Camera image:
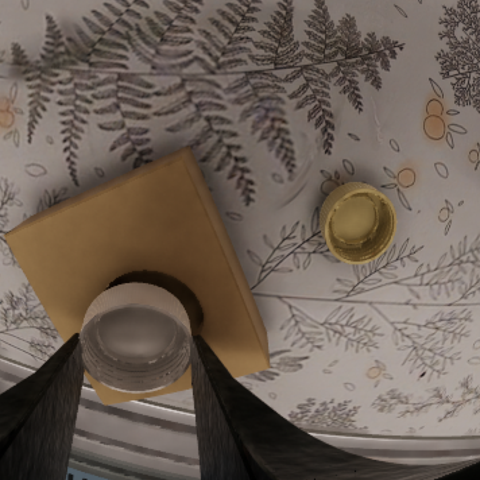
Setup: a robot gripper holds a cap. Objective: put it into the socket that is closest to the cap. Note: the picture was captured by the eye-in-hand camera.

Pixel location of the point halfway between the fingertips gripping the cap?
[135, 330]

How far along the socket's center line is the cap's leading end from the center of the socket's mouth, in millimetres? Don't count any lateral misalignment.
4 mm

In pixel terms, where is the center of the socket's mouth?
[150, 317]

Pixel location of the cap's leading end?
[136, 325]

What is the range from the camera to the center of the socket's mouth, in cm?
15.6 cm

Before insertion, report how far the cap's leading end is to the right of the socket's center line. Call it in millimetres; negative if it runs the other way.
-4

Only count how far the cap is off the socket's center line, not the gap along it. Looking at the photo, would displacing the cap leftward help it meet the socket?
No

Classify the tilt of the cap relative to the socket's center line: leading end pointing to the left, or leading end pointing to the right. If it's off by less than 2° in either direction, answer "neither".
Left

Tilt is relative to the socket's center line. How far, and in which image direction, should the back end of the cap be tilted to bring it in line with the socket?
11° to the left

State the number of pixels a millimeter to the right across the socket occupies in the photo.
2.6

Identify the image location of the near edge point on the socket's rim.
[167, 274]

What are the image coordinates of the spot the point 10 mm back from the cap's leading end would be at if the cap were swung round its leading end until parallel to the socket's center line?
[130, 340]

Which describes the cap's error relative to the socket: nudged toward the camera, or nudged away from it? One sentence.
It's nudged away from the camera.

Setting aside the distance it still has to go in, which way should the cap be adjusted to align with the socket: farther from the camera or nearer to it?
Nearer
